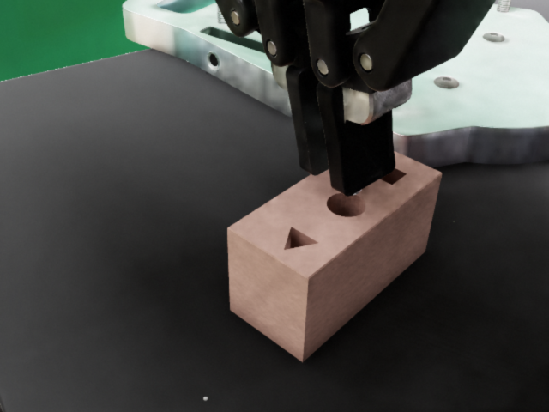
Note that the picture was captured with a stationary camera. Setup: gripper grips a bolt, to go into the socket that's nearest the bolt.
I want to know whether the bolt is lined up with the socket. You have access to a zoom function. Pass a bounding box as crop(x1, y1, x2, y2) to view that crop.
crop(310, 130, 410, 230)
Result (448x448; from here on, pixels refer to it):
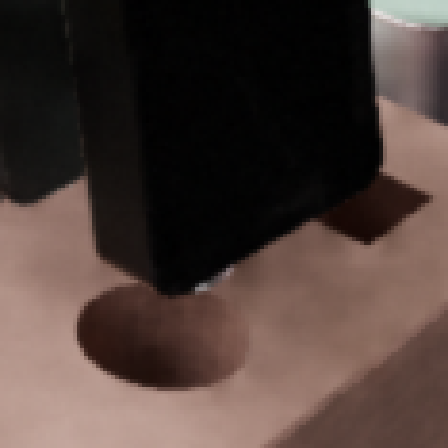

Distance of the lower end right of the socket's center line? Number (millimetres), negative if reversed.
1

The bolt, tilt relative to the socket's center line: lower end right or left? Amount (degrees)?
10° right

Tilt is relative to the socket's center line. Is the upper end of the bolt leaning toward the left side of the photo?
Yes

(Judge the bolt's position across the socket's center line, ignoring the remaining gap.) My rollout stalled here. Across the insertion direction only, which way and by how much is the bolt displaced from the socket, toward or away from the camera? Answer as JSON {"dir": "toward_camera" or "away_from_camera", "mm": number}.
{"dir": "away_from_camera", "mm": 8}

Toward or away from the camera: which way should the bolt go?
Toward the camera

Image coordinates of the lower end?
(182, 264)

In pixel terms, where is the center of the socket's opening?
(164, 334)

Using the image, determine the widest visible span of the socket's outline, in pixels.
179

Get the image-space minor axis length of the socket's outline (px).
107

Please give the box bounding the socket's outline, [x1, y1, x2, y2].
[75, 281, 253, 389]

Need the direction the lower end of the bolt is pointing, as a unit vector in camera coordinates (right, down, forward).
[0.15, 0.79, 0.59]

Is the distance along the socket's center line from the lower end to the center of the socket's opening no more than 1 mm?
Yes

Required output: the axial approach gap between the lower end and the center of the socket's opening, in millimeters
1

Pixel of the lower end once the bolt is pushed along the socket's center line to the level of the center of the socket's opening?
(181, 272)
